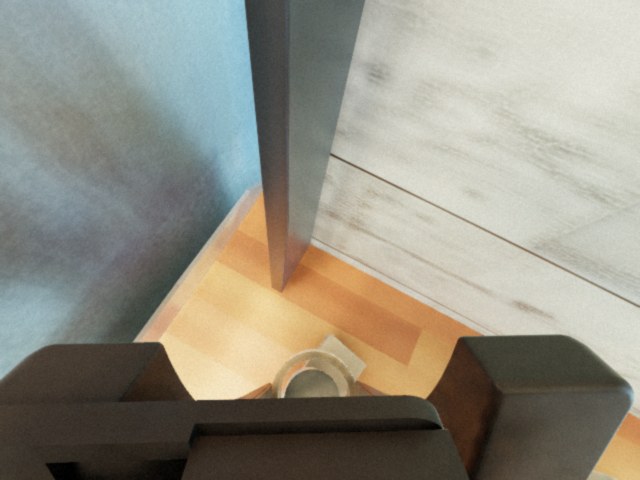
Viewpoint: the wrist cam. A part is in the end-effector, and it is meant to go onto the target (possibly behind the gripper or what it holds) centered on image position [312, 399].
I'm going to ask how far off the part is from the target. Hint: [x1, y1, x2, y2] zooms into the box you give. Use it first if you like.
[240, 320, 400, 480]
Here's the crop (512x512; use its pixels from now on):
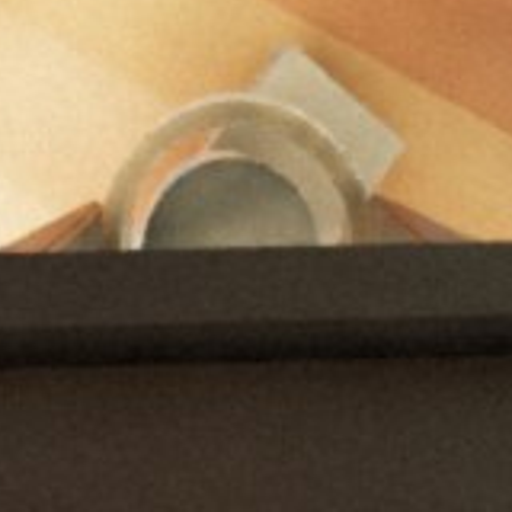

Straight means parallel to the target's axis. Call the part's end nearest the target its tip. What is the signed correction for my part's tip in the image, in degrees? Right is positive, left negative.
-4°

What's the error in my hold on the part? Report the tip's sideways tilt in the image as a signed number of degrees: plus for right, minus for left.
4°

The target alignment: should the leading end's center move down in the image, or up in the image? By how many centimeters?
Down, 0.44 cm

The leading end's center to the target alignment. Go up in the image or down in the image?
Down

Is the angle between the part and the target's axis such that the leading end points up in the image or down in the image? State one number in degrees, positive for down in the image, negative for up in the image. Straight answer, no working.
-5

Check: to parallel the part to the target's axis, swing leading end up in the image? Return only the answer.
No

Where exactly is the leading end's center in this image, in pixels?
[236, 227]

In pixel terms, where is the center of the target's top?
[231, 255]

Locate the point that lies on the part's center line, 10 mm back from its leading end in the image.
[236, 241]

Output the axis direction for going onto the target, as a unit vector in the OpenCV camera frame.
[-0.09, 0.34, 0.94]

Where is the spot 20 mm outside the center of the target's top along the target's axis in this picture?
[241, 276]

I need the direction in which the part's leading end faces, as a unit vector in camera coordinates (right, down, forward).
[-0.02, 0.26, 0.96]

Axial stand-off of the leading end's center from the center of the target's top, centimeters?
Can't tell exactly when looking along the axis: roughly 0.00 to 1.60 cm. A look from the side would help.

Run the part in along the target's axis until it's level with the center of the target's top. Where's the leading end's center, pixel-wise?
[235, 224]

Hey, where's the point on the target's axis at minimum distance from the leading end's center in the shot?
[232, 259]

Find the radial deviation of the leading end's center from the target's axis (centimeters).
0.45 cm
